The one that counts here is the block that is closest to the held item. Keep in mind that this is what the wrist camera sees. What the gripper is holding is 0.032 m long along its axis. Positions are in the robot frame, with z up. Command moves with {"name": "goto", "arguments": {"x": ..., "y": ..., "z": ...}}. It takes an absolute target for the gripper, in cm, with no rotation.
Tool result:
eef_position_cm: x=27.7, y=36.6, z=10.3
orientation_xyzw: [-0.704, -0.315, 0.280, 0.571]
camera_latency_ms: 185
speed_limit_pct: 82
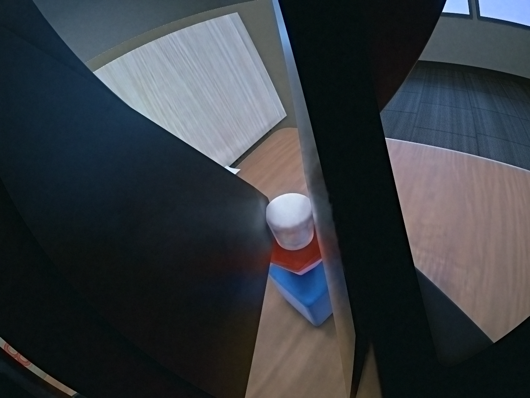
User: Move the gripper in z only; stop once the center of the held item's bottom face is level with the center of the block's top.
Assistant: {"name": "goto", "arguments": {"x": 27.7, "y": 36.6, "z": 10.2}}
